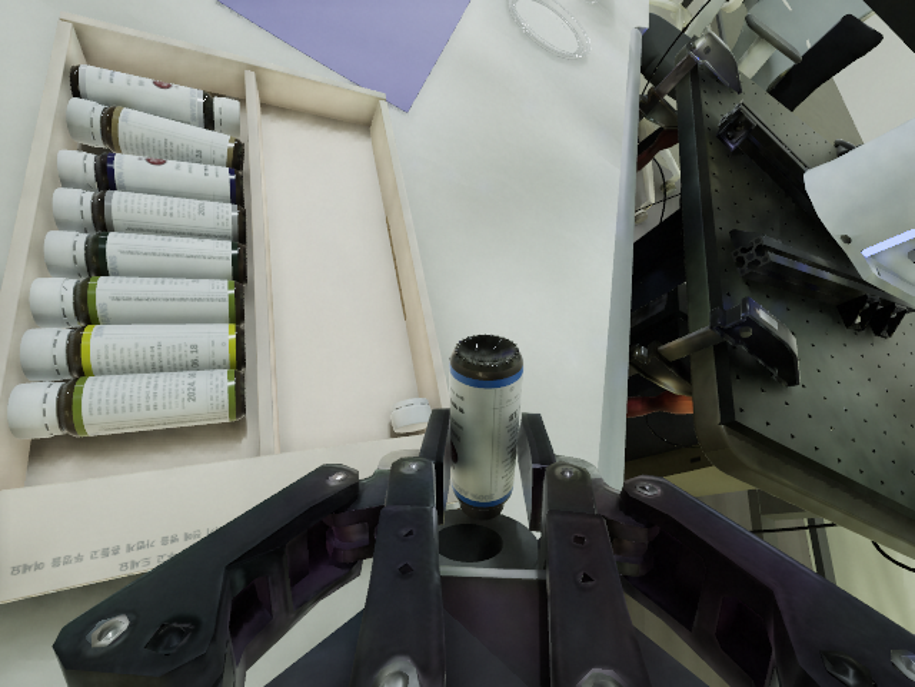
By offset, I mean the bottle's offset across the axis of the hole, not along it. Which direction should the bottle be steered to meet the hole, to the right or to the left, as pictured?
It should be steered to the left.
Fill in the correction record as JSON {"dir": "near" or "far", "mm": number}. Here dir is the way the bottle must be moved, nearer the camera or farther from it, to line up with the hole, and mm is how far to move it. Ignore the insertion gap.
{"dir": "near", "mm": 17.3}
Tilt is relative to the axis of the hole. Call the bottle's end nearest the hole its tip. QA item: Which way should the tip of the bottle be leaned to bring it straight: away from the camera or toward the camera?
The tip should be leaned 25° toward the camera.
